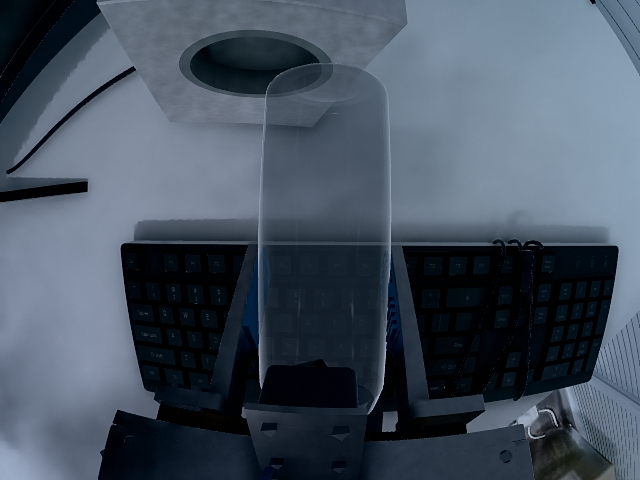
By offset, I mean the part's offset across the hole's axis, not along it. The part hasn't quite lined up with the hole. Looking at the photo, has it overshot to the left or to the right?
It has overshot to the right.
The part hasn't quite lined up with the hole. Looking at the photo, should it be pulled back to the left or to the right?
It should be pulled back to the left.
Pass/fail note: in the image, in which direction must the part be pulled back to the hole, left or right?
Left
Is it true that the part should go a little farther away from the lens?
No
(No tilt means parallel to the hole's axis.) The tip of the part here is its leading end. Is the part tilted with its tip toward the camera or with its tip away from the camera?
It's tilted 2.9° with its tip away from the camera.
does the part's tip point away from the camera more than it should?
yes
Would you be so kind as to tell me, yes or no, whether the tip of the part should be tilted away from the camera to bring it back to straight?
No
